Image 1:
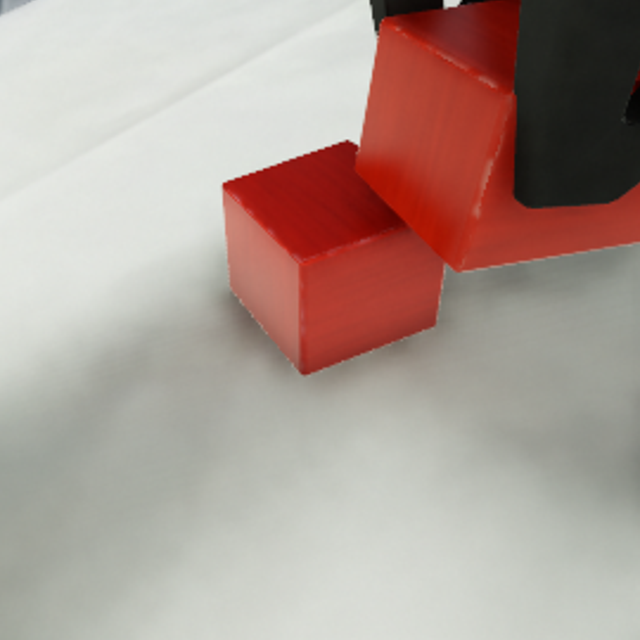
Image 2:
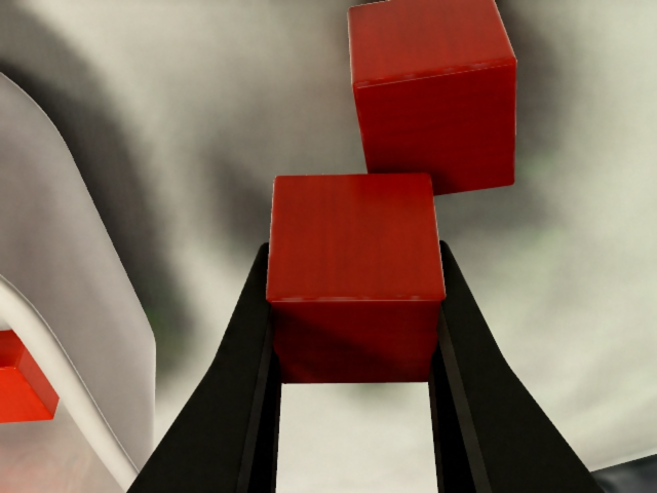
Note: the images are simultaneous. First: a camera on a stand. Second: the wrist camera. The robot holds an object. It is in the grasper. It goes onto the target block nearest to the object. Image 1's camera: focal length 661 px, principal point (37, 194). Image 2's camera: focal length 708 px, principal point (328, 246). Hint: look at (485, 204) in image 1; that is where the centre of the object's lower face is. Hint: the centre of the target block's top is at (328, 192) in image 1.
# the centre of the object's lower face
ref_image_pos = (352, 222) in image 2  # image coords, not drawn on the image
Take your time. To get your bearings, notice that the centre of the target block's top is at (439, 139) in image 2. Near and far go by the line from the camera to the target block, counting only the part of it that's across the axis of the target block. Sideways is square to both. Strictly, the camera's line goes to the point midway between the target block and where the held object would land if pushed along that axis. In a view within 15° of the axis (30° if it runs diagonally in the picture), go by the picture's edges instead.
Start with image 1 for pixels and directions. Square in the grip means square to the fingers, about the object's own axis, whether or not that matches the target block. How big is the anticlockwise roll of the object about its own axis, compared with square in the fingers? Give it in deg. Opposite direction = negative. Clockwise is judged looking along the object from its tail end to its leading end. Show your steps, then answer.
Across its leading end, its midline runs from (397, 218) to (573, 189)
Square in the fingers, that would run from (397, 218) to (573, 190)
So it's rolled about 0°
=> 0

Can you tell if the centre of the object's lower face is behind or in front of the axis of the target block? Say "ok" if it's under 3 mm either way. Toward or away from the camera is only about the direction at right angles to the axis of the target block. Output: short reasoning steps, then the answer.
Image 1: leading end at (485, 204), target block at (328, 192)
Image 2: leading end at (352, 222), target block at (439, 139)
Let g be the gap along the axis, d the offset away from image 1's camera, and s the offset to the right in image 1
s ≈ 25.8 mm
In image 1 it looks -1.4 mm out along the axis: 0.81 g + 0.58 d - 0.06 s = -1.4
In image 2 it looks -21.8 mm across the axis (right is positive): 0.69 d - 0.73 s = -21.8
Solving: g = 3.3 mm, d = -4.3 mm
=> In front

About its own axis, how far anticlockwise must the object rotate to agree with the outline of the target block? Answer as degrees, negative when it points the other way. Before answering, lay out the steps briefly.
Across its leading end, its midline runs from (397, 218) to (573, 189)
Matched to the target block, that would run from (406, 226) to (561, 182)
So it's rolled about 9° clockwise
=> 9
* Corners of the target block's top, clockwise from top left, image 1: (218, 181), (349, 136), (458, 206), (302, 263)
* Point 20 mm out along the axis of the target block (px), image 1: (330, 104)
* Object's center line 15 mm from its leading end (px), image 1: (509, 128)
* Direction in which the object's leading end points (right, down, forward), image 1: [0.12, 0.83, 0.55]
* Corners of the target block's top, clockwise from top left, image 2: (350, 84), (518, 57), (516, 187), (372, 207)
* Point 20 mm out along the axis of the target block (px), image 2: (452, 206)
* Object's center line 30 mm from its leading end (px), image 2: (355, 341)
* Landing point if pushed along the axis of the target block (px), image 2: (351, 212)
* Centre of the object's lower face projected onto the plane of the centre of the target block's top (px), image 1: (482, 219)

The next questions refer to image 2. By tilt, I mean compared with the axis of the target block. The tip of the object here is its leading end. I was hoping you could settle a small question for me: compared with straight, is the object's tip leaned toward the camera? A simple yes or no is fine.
Yes

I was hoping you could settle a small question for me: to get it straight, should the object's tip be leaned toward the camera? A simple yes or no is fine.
No
